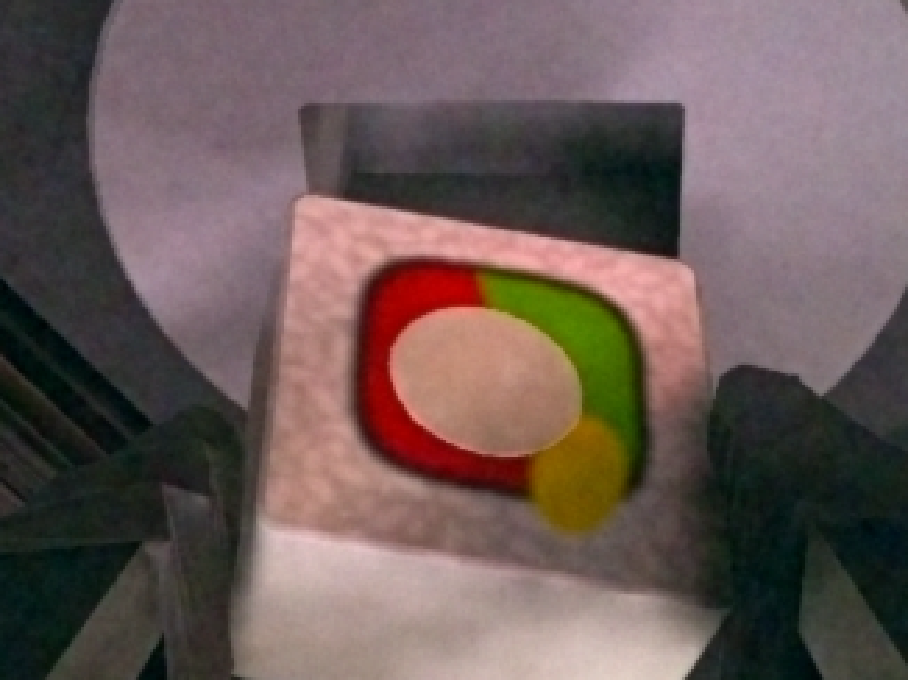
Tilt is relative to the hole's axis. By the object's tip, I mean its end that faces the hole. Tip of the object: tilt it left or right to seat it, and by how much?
Right by 6°

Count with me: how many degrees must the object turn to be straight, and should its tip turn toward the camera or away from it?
8 degrees, away from the camera.

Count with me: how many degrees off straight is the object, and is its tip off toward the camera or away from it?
8 degrees, toward the camera.

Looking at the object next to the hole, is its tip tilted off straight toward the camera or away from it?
Its tip is tilted off toward the camera.

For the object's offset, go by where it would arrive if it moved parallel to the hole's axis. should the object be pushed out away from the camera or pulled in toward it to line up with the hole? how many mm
pushed out away from the camera, 2.3 mm

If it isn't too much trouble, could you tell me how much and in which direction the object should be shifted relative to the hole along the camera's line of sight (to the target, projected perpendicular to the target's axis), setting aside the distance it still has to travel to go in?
2.3 mm away from the camera

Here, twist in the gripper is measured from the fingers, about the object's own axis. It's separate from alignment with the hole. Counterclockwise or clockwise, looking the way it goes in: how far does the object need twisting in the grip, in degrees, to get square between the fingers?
counterclockwise, 14 degrees

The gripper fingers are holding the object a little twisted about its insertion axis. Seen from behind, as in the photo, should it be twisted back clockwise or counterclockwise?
Counterclockwise

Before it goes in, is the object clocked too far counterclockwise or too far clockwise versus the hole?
clockwise

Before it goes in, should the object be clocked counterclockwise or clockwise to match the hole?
counterclockwise
